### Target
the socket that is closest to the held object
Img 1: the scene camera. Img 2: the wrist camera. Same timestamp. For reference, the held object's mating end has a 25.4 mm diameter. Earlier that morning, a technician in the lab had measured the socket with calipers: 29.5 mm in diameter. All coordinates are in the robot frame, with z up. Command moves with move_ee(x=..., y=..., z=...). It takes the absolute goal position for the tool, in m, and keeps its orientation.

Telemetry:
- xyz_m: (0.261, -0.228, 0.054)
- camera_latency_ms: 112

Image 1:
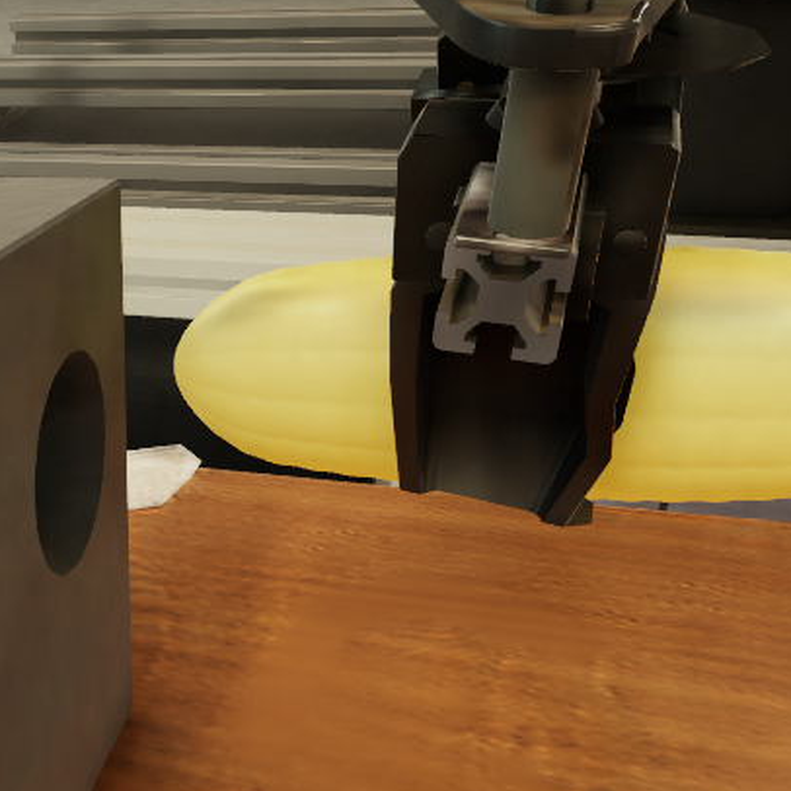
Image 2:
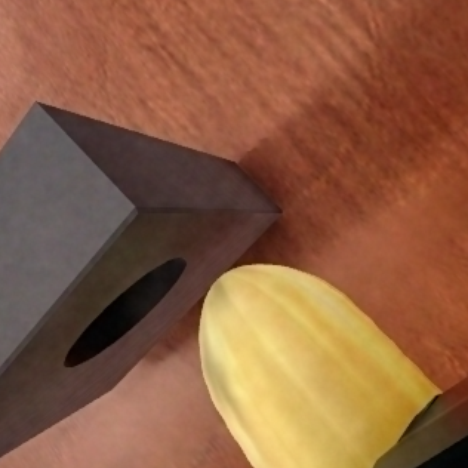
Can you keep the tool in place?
move_ee(x=0.261, y=-0.228, z=0.054)
